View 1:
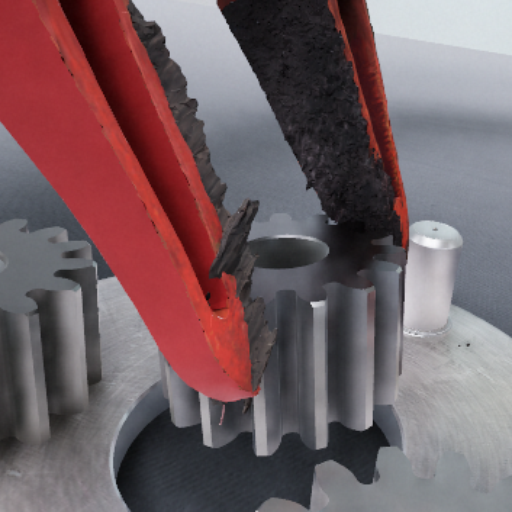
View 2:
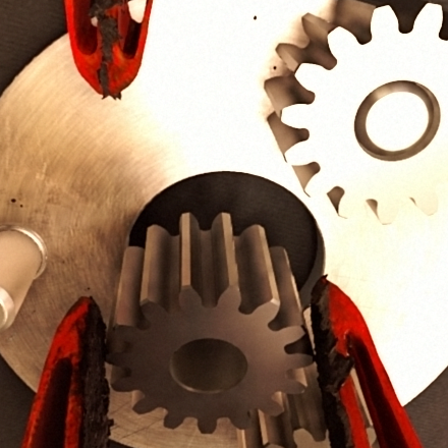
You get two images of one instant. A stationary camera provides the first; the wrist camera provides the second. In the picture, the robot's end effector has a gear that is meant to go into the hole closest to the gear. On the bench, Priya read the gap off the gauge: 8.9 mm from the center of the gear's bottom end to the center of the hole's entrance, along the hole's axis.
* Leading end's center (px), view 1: (287, 377)
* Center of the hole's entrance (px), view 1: (266, 431)
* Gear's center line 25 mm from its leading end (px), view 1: (282, 252)
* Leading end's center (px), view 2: (204, 284)
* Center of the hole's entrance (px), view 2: (223, 263)
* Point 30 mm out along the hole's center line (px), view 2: (232, 339)
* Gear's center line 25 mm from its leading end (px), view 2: (208, 365)
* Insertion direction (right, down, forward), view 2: [0.04, -0.36, 0.93]
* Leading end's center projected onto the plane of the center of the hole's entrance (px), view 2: (203, 264)
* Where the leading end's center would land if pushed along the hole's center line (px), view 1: (283, 415)
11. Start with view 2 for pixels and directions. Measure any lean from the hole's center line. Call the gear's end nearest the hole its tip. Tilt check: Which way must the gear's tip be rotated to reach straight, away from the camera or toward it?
The tip must be rotated 7° away from the camera.
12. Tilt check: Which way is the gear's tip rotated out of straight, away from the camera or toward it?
The tip is rotated 7° toward the camera.
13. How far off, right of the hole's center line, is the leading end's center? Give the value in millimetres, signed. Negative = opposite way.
-5
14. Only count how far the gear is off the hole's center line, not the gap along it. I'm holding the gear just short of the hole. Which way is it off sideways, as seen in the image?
Left.
